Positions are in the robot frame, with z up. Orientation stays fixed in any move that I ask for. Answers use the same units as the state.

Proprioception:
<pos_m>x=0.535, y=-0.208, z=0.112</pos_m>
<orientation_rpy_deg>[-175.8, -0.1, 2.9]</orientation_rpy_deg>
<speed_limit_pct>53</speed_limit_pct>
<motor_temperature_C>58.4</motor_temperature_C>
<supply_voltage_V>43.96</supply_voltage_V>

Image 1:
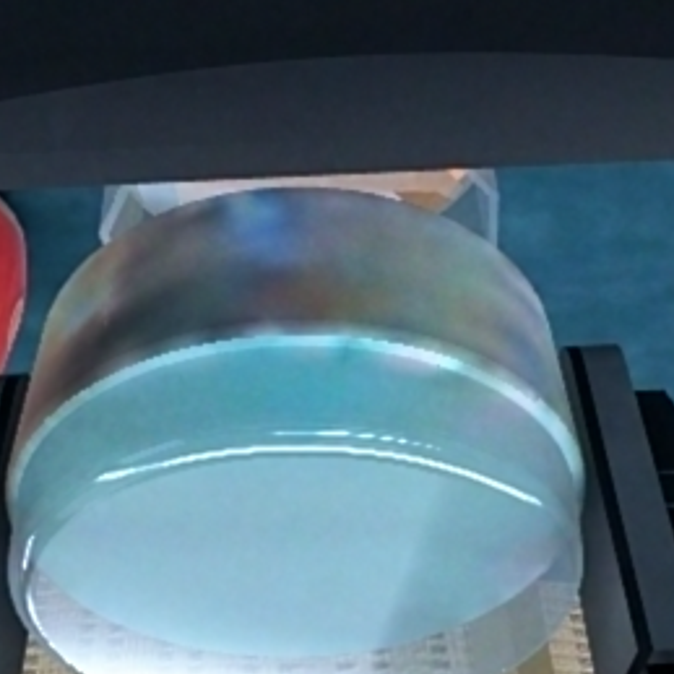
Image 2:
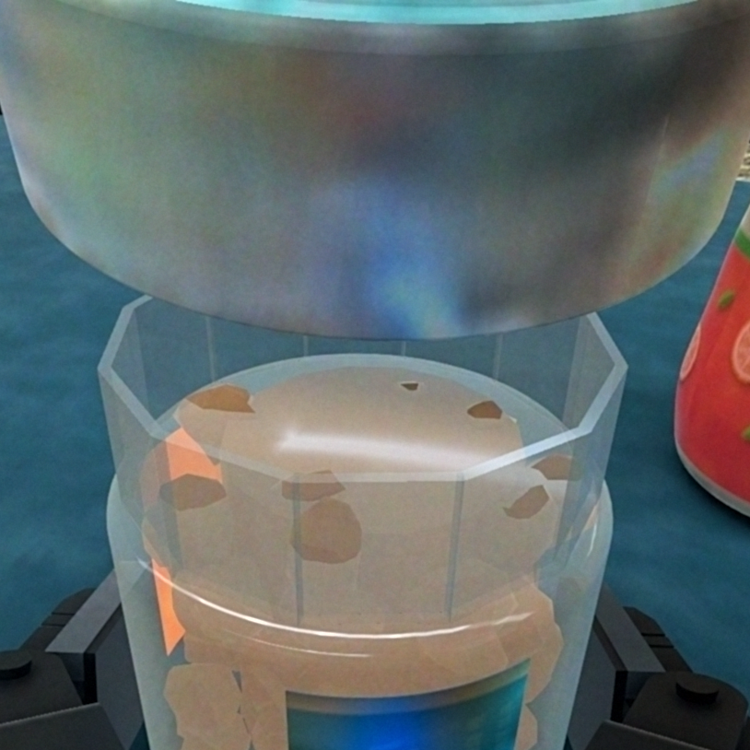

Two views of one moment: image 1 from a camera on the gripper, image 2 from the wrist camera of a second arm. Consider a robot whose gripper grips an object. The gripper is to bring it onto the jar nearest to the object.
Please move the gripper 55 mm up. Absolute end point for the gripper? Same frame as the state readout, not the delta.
x=0.535, y=-0.208, z=0.167
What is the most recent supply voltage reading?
43.96 V
